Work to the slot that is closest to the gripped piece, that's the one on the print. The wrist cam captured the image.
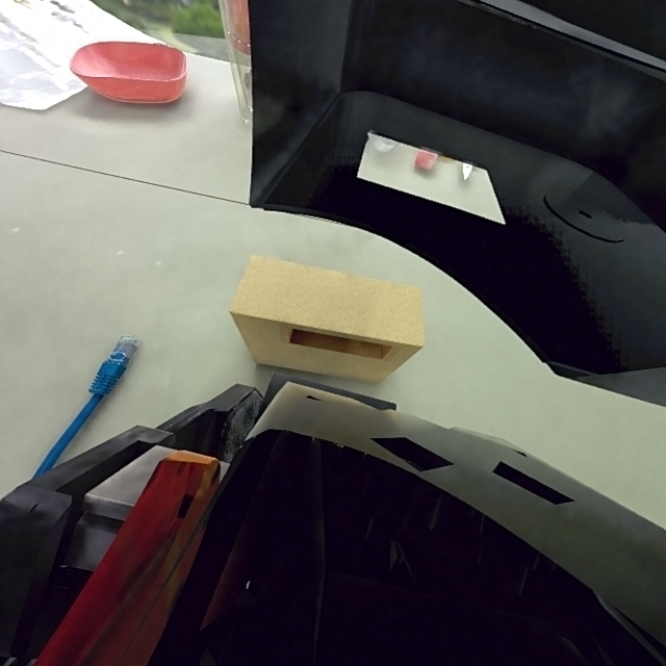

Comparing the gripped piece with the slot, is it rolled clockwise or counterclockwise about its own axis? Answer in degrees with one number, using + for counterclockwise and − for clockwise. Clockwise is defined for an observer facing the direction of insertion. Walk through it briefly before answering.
Across its leading end, its midline runs from (273,378) to (389,408)
Matched to the slot, that would run from (273,379) to (390,408)
So it's rolled about 2° clockwise
Final answer: -2

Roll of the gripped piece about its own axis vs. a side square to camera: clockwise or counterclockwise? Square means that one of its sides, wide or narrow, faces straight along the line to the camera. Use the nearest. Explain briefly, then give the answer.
Across its leading end, its midline runs from (273,378) to (389,408)
Square to the camera, that would run from (274,380) to (391,406)
So it's rolled about 7° clockwise
Final answer: clockwise

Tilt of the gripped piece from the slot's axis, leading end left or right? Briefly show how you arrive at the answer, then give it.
Leading end at (332,393)
10 mm back along its center line: (327,415)
If it were straight, that would be at (329,416)
The difference has a component of 1.7 px left
At about 2.25 px/mm, that's 1.7 / 2.25 = 0.8 mm
Its tail end leans asin(0.8 / 10) = 5° that way, so its leading end points right
Final answer: right

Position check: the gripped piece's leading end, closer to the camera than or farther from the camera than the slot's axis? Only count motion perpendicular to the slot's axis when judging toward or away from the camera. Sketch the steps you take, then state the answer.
Leading end at (332,393), slot at (338,344)
Gap along the axis ≈ 29.9 mm
Pushed straight in, it lands at (339,337)
Its miss has a component of 7.6 px closer to the camera
Scale that way ≈ 0.81 px/mm
Offset = 7.6 / 0.81 = 9.4 mm
Final answer: closer

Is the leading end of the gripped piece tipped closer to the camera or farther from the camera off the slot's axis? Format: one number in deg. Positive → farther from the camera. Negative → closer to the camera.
4

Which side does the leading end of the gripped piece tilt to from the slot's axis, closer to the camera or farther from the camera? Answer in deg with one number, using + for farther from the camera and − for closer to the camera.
4
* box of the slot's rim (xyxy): [288, 327, 393, 359]
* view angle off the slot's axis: 65°
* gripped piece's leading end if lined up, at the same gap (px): (331,398)
